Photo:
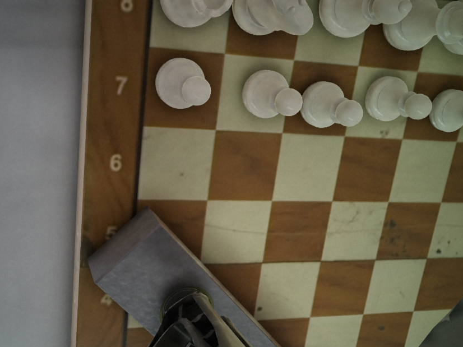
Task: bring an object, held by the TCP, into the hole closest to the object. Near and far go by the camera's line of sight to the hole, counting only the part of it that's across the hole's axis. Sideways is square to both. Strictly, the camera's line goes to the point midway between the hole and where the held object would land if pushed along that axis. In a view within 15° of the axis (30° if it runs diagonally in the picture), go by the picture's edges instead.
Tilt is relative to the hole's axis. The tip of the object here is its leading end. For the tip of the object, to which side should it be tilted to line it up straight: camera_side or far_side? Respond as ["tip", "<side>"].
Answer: ["tip", "camera_side"]

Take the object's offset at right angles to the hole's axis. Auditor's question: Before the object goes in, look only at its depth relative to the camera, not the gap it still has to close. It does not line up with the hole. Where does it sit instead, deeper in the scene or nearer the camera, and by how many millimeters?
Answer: Nearer the camera, 3.0 mm

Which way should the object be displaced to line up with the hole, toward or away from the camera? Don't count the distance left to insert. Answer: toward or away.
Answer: away
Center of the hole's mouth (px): (187, 312)
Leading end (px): (185, 309)
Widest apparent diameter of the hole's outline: 52 px
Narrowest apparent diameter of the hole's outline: 43 px
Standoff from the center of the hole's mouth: 3.0 mm
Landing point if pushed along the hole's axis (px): (183, 305)
